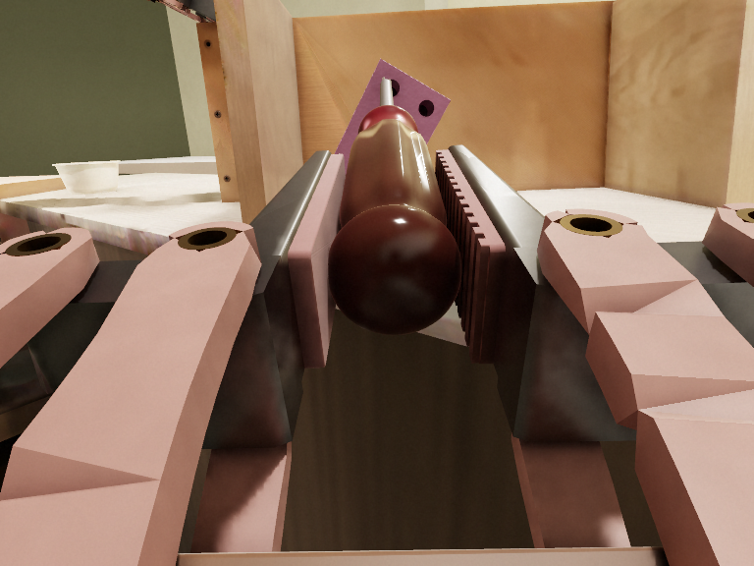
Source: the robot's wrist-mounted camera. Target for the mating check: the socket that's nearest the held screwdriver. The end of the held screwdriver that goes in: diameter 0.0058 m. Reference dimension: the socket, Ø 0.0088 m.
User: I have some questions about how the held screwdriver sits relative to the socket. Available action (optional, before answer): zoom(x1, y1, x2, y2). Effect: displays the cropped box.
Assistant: zoom(330, 30, 430, 130)
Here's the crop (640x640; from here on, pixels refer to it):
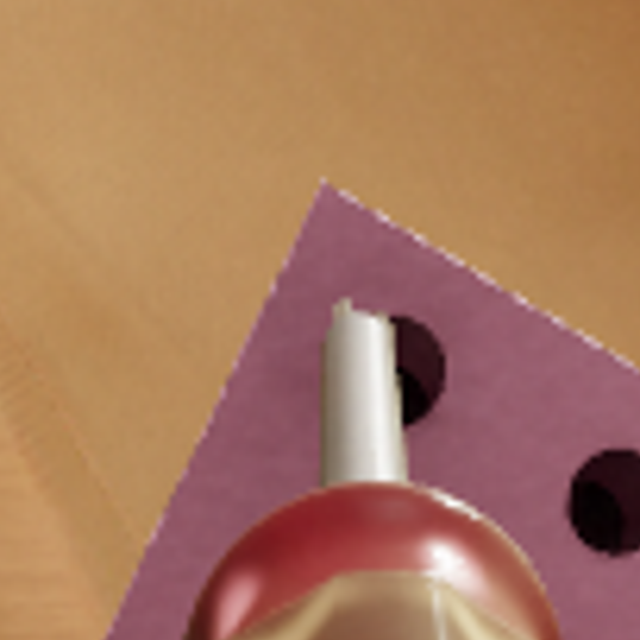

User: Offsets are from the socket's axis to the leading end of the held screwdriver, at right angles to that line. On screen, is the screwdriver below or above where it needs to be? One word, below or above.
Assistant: above

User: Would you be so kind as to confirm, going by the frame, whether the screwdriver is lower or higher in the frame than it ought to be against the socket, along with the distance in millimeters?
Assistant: Higher, 1.5 mm

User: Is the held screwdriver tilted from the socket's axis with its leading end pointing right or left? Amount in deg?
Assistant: 0.0°

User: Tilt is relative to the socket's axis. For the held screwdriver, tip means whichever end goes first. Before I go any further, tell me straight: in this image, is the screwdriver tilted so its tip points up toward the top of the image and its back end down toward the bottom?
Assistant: Yes

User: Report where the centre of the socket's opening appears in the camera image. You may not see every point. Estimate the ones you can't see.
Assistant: (395, 371)

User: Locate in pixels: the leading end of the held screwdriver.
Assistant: (356, 331)

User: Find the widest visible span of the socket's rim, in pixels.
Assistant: 111

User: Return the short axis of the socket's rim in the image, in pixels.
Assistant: 100

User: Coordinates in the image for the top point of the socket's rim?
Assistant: (396, 315)

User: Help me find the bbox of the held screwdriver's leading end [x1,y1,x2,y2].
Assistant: [320, 291, 392, 370]

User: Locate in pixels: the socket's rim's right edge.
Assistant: (446, 371)

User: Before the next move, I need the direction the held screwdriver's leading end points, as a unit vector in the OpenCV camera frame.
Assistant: [0.01, -0.56, 0.83]

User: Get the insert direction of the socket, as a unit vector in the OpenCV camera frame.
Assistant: [0.01, -0.31, 0.95]

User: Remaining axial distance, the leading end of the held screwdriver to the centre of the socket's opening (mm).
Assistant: Unclear from nearly end-on: about 7 to 35 mm. A side view would help.

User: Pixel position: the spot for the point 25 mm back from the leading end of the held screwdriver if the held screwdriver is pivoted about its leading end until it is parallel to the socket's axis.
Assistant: (359, 288)

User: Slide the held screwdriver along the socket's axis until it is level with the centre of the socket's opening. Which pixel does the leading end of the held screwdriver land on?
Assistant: (354, 352)
